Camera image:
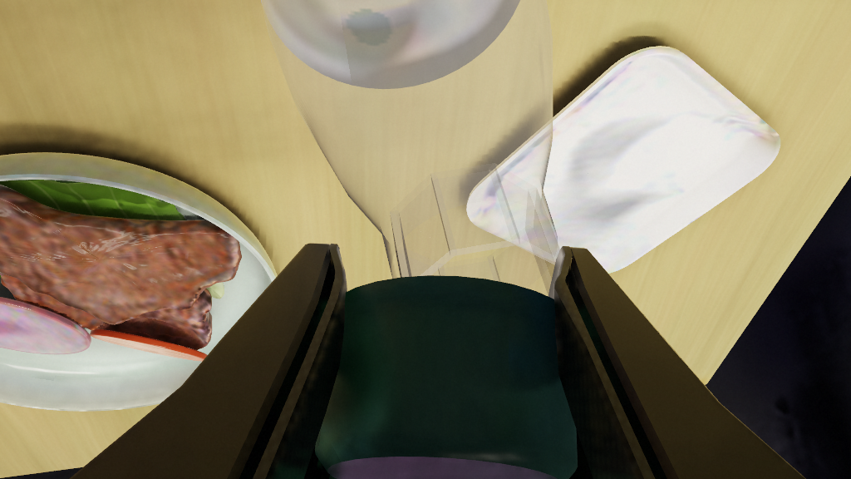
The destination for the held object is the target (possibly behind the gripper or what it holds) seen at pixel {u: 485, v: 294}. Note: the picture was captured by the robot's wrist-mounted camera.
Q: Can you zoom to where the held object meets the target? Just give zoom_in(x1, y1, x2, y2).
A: zoom_in(170, 39, 610, 479)
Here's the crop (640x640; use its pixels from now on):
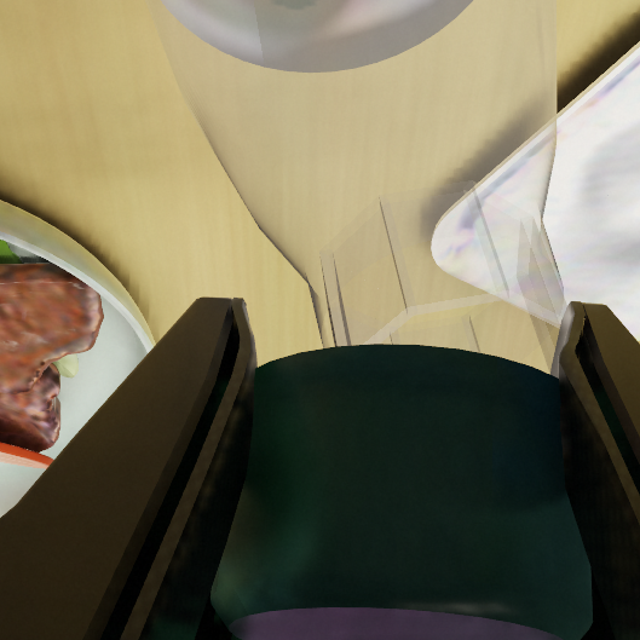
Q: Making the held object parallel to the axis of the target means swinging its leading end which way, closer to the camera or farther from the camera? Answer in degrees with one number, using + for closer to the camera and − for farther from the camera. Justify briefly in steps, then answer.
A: If it were straight, the held object would be seen about 58° from end-on
It's seen about 69° from end-on
Its rear end leans 69 - 58 = 11° farther from the camera, so its leading end points closer to the camera
Final answer: -11
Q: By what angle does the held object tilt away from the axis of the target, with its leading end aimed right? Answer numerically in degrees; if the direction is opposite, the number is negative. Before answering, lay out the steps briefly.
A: Leading end at [408, 421]
10 mm back along its center line: [403, 534]
If it were straight, that would be at [431, 522]
The difference has a component of 31.7 px left
At about 12.11 px/mm, that's 31.7 / 12.11 = 2.6 mm
Its rear end leans asin(2.6 / 10) = 15° that way, so its leading end points right
Final answer: 15
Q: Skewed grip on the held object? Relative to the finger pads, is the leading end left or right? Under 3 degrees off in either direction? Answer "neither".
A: neither
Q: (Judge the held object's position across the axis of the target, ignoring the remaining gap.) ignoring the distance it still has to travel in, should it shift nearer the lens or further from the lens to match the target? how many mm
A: further from the lens, 9.7 mm
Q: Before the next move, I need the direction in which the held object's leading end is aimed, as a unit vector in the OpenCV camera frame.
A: [0.06, -0.88, 0.47]
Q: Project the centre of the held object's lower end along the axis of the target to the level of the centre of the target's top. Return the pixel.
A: [387, 329]
